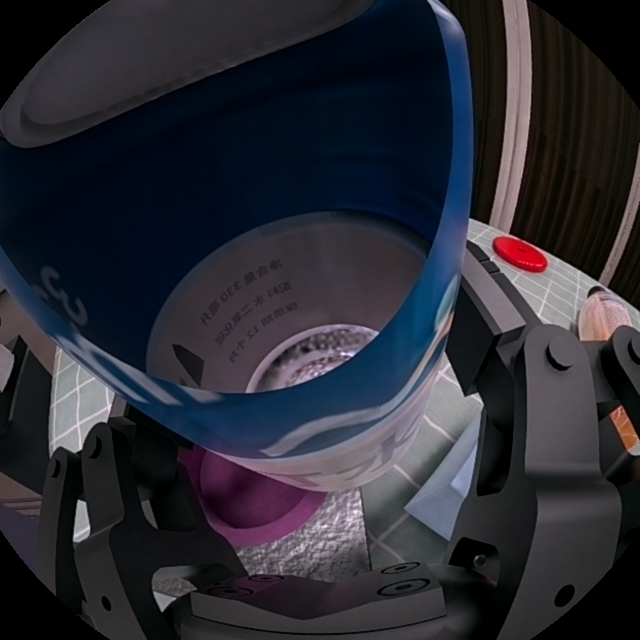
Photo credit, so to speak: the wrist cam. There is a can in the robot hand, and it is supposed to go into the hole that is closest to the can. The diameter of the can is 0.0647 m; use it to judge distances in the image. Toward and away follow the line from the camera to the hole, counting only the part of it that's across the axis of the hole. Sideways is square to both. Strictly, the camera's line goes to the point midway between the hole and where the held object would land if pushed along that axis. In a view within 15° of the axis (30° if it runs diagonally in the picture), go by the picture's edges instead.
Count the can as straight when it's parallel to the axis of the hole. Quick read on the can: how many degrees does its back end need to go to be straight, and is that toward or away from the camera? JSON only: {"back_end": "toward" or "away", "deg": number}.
{"back_end": "away", "deg": 2}

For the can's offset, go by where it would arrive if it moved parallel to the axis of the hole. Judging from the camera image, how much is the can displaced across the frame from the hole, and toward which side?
42.1 mm toward the right

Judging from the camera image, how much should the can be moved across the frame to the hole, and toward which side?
42.1 mm toward the left

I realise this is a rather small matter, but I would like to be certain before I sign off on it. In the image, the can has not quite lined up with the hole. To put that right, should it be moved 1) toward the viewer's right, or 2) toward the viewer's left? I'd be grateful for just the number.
2

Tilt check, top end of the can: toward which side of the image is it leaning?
Left

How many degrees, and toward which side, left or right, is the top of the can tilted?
11 degrees, left
